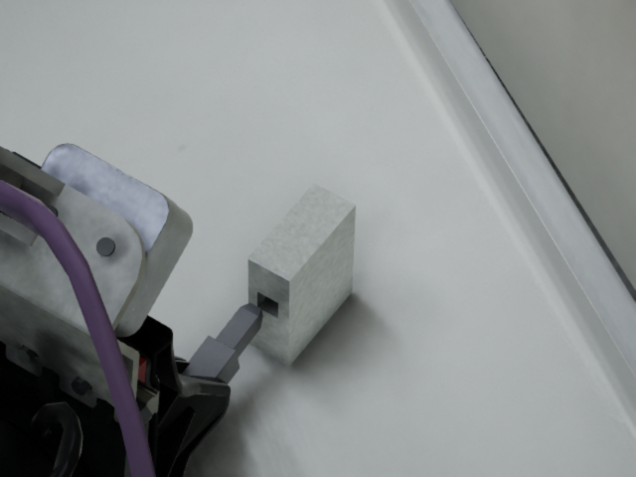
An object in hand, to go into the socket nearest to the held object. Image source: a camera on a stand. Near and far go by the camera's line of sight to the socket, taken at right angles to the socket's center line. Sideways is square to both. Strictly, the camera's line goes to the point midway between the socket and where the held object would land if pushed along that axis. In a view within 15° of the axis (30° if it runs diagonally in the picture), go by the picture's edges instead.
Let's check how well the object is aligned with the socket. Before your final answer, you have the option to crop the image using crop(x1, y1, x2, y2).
crop(190, 260, 320, 390)
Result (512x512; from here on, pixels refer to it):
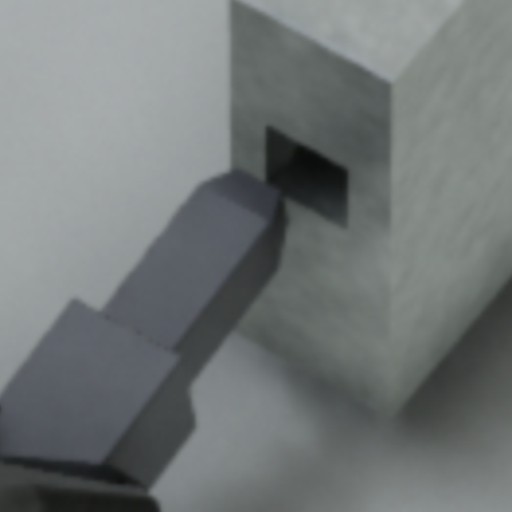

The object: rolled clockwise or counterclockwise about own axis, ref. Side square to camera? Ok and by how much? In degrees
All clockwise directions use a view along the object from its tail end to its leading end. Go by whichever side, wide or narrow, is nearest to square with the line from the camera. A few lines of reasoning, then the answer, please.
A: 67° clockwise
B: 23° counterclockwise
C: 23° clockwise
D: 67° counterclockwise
Across its leading end, its midline runs from (234, 177) to (291, 207)
Square to the camera, that would run from (235, 171) to (290, 213)
So it's rolled about 23° counterclockwise
Answer: B

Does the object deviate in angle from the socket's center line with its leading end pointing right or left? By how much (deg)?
left, 4°

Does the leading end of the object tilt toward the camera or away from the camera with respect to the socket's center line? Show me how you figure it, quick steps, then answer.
Leading end at (263, 192)
20 mm back along its center line: (136, 361)
If it were straight, that would be at (133, 343)
The difference has a component of 12.9 px away from the camera
At about 5.5 px/mm, that's 12.9 / 5.5 = 2.3 mm
Its tail end leans asin(2.3 / 20) = 7° that way, so its leading end points toward the camera
Answer: toward

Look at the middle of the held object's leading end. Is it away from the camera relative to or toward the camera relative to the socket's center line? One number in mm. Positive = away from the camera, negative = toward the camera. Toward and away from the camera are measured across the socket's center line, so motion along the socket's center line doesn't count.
4.0

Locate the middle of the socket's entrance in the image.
(306, 177)

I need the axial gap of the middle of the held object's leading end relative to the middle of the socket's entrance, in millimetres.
1.8 mm

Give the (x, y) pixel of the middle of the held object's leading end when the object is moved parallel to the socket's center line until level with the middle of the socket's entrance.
(274, 179)

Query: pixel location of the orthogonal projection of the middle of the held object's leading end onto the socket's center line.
(295, 190)
